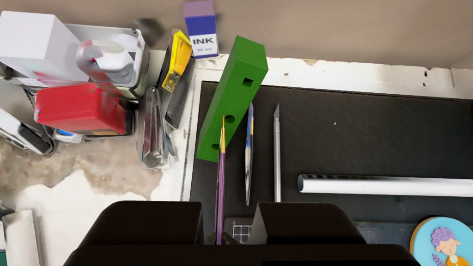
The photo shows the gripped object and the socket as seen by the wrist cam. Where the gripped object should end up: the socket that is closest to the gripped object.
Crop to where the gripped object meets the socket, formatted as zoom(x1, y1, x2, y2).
zoom(180, 80, 280, 180)
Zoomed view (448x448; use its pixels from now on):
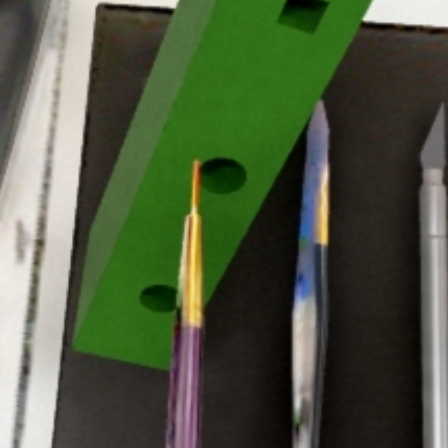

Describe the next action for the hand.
Tilt the gripped object's rear end 13.9 degrees toward the camera, pivoting on its leading end. Shift the gripped object 5.3 mm right and 10.5 mm away from the camera. Then push it straight in.

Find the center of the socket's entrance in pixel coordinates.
(221, 176)

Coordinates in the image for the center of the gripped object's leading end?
(197, 161)

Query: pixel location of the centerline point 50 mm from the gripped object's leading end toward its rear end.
(185, 397)

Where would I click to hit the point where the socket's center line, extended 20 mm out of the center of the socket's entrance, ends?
(219, 244)

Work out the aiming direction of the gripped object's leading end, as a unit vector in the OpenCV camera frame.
[0.01, -0.87, 0.49]

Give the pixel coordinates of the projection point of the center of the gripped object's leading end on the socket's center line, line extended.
(221, 200)

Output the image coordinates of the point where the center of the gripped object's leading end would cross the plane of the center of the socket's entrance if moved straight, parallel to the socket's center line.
(198, 137)
